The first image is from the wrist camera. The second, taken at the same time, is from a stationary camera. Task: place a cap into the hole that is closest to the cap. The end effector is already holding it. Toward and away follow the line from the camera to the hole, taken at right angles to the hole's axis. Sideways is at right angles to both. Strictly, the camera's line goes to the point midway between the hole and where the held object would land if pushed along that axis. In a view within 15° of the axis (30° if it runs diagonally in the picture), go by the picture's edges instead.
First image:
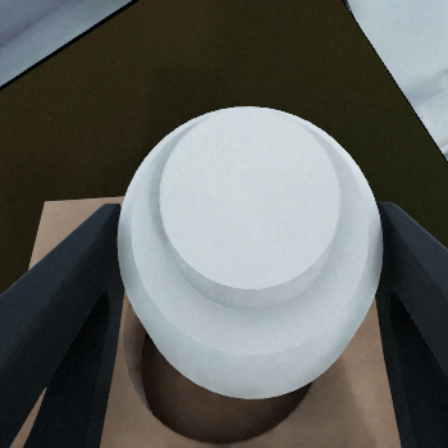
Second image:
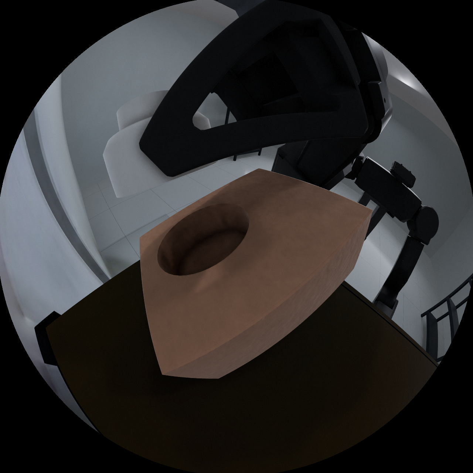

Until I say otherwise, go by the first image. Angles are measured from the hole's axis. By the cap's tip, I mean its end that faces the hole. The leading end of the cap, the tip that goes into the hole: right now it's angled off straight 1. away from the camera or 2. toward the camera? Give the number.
1
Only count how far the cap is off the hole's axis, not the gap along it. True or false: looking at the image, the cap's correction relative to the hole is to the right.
False
